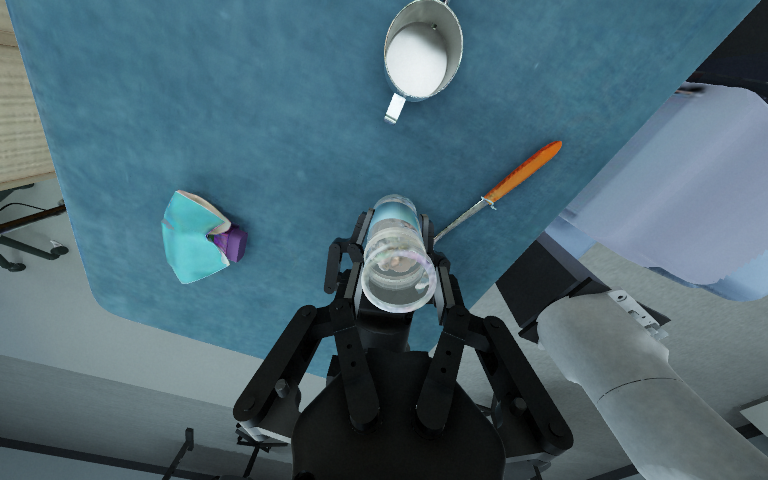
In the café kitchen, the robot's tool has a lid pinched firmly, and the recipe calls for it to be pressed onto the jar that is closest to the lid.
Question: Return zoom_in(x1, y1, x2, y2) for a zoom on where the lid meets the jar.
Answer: zoom_in(340, 210, 470, 340)
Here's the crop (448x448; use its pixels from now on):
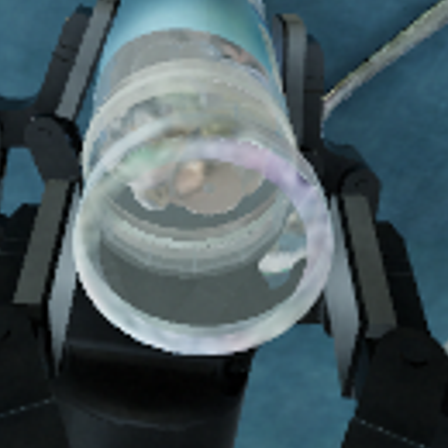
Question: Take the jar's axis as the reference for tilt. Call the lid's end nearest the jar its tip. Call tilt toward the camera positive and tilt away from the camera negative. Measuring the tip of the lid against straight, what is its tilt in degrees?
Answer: -8°
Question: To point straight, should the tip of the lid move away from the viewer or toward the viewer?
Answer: toward
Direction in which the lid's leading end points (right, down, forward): [0.05, -0.39, 0.92]
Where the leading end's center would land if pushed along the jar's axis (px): (201, 187)
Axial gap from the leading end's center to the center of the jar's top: 14.3 mm
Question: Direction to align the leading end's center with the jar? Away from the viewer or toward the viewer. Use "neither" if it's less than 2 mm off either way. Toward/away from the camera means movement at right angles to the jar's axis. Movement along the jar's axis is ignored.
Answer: Away
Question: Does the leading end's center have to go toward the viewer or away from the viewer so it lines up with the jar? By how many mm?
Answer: Away, 2.8 mm
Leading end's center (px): (202, 225)
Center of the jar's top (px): (192, 196)
